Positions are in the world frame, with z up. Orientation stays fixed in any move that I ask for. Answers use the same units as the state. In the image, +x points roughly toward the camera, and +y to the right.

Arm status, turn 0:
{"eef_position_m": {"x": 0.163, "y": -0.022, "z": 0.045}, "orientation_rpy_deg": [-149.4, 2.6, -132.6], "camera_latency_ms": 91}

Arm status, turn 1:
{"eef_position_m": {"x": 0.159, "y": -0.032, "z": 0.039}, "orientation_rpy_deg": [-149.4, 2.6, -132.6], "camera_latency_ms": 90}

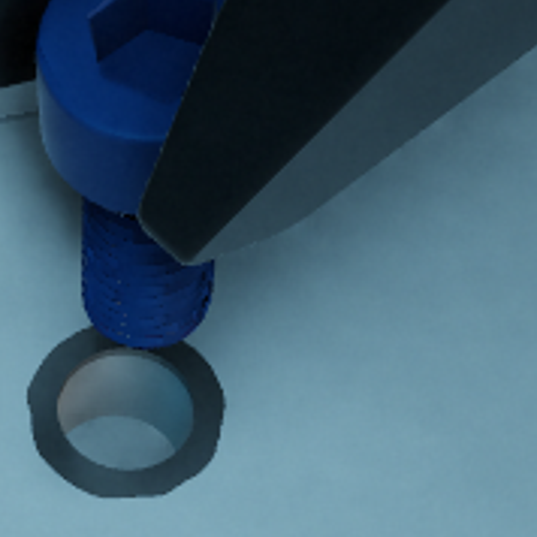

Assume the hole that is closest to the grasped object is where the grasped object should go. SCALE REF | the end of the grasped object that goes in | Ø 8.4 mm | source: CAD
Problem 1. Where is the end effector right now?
{"x": 0.159, "y": -0.032, "z": 0.039}
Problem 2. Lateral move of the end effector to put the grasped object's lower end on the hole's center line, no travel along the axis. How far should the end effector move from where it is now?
{"x": 0.006, "y": -0.001, "z": 0.000}
